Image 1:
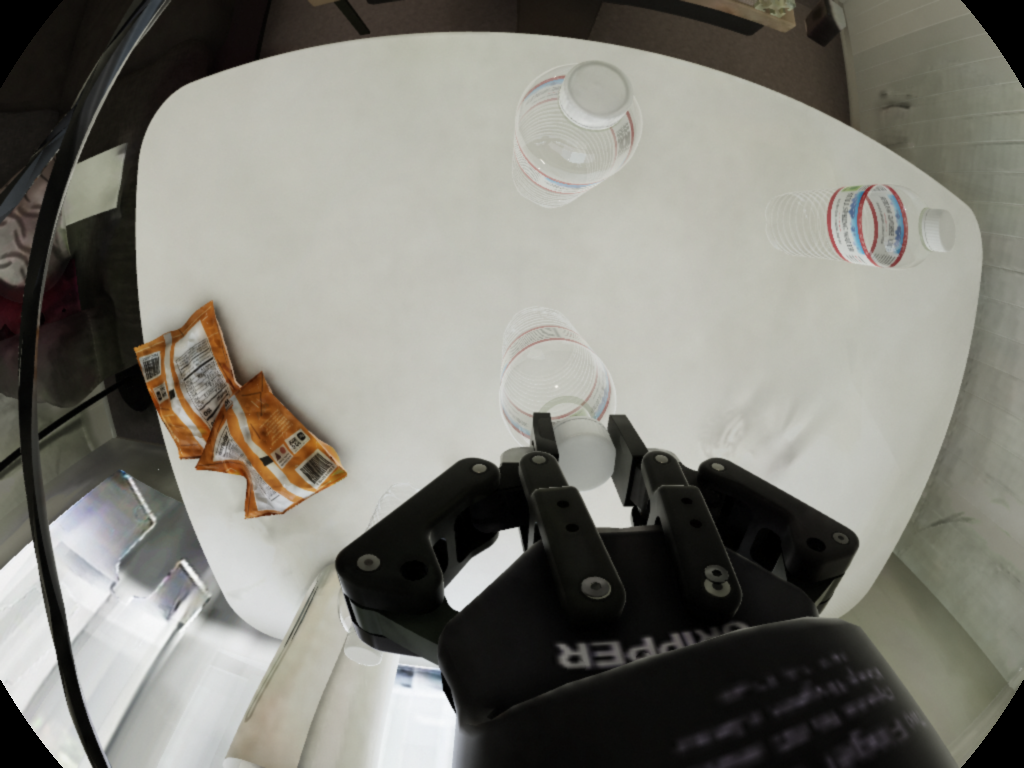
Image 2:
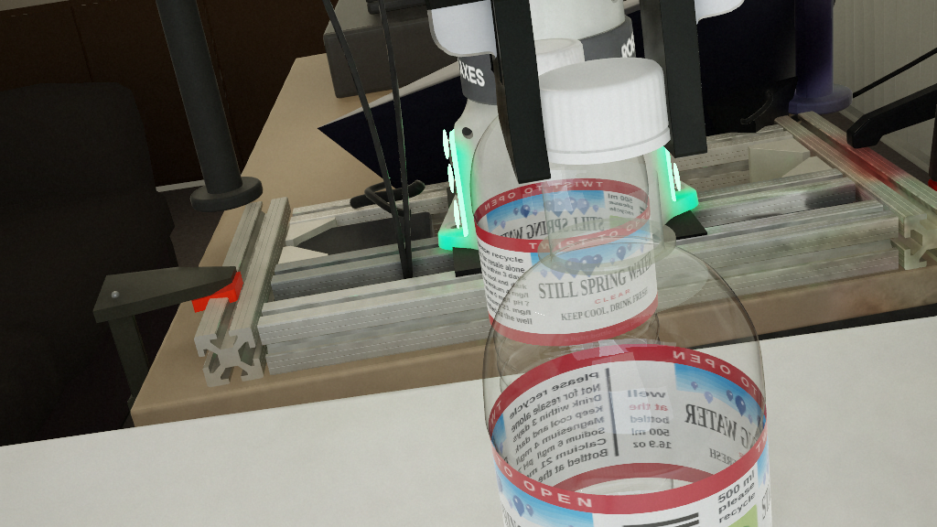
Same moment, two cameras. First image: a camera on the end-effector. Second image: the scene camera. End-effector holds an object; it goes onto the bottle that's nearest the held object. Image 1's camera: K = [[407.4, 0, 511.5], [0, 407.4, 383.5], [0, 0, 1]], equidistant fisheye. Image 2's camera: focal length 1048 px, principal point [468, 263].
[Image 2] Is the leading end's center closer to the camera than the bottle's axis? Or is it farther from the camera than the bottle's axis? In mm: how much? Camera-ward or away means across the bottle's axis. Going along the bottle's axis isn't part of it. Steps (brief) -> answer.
Image 2: leading end at [602, 142], bottle at [605, 241]
Image 1: leading end at [577, 446], bottle at [566, 426]
Let g be the gap along the axis, d the offset away from image 2's camera, and s the offset to the right in image 2
s ≈ 1.5 mm
In image 2 it looks 20.4 mm out along the axis: 0.93 g + 0.37 d = 20.4
In image 1 it looks 9.3 mm out along the axis: 0.44 g - 0.79 d + 0.43 s = 9.3
Solving: g = 21.5 mm, d = 1.0 mm
Answer: 1.0 mm farther
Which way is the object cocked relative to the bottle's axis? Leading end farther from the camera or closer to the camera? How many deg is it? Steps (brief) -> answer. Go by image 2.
Leading end at [602, 142]
10 mm back along its center line: [597, 95]
If it were straight, that would be at [597, 95]
The difference has a component of 0.1 px closer to the camera
At about 1.16 px/mm, that's 0.1 / 1.16 = 0.1 mm
Its back end leans asin(0.1 / 10) = 1° that way, so its leading end points farther from the camera
Answer: 1 deg farther
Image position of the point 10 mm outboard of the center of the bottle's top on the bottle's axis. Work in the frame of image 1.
[569, 436]
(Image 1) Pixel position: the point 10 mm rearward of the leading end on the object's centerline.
[581, 458]
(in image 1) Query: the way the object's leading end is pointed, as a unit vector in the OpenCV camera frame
[-0.01, -0.33, 0.95]
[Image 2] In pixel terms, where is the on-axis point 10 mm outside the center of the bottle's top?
[601, 197]
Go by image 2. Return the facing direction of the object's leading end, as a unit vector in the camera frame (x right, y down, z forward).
[0.15, 0.91, 0.37]
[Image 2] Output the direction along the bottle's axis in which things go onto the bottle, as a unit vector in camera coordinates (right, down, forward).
[0.15, 0.92, 0.37]
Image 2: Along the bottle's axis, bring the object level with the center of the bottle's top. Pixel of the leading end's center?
[612, 238]
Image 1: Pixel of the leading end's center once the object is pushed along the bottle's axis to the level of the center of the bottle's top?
[569, 424]
